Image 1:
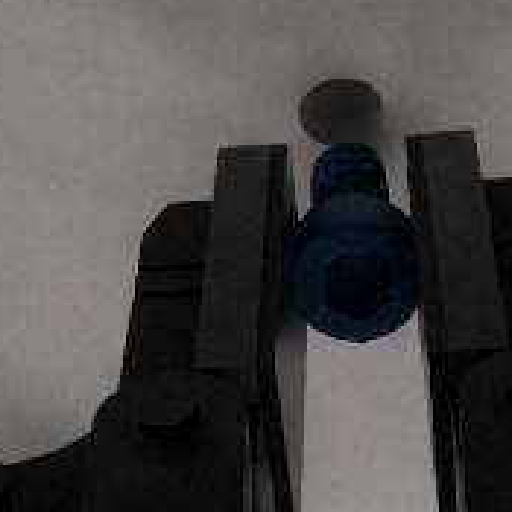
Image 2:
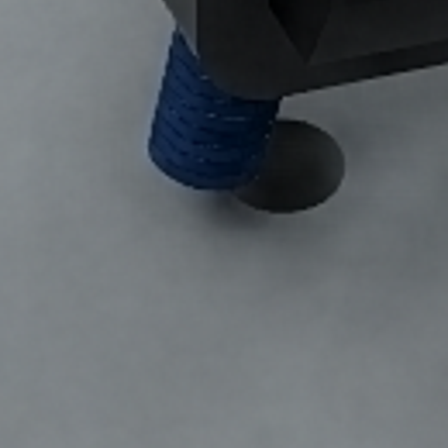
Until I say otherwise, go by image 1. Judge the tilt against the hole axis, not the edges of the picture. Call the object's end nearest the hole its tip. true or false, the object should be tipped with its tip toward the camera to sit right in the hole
true

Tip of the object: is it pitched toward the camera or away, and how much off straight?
Away, 16.6°

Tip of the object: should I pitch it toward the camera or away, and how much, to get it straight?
Toward, 16.6°

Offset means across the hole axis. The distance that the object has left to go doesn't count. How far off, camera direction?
5.8 mm too far from the camera.
